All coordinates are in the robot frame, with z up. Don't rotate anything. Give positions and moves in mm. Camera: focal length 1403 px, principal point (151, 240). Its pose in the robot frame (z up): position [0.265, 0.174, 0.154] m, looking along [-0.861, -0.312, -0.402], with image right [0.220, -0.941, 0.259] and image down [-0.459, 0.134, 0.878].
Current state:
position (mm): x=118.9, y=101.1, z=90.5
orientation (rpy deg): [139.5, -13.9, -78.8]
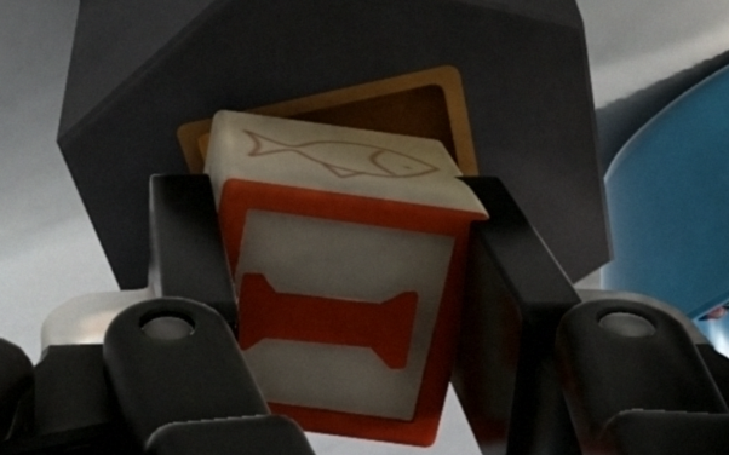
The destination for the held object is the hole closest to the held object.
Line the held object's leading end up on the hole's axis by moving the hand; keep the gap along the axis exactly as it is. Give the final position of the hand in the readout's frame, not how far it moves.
x=117.4, y=95.9, z=93.4

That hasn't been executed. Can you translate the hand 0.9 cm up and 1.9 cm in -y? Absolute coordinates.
x=118.9, y=82.1, z=99.5

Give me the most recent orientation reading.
[139.5, -13.9, -78.8]
